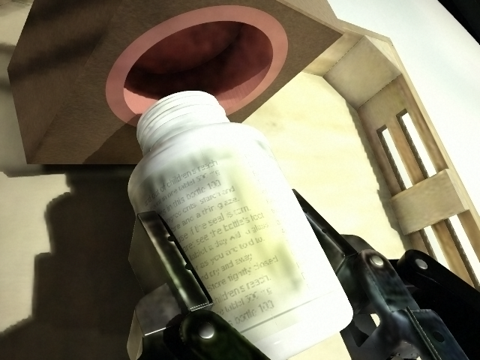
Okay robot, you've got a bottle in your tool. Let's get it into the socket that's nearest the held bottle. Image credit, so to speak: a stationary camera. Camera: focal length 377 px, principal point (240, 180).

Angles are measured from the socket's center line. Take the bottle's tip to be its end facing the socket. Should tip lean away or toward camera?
toward
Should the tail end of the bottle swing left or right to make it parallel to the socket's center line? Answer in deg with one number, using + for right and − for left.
-3
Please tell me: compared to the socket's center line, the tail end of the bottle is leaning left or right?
Right
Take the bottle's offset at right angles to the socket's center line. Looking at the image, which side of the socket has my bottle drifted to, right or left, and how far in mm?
Left, 13.3 mm
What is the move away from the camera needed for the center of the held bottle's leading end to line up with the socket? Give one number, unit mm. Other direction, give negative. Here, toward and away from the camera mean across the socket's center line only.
-17.0
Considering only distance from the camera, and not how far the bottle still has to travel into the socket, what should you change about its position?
Move it closer to the camera
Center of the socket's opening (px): (201, 80)
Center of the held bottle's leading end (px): (179, 119)
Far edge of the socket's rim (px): (211, 115)
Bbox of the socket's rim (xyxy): [123, 21, 273, 123]
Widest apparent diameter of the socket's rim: 157 px
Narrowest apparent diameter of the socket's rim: 90 px
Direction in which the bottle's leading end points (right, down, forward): [-0.39, -0.85, 0.36]
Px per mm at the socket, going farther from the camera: 1.6
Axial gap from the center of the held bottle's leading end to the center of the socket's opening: 2.5 mm
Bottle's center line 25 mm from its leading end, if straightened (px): (198, 173)
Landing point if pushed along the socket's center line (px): (177, 114)
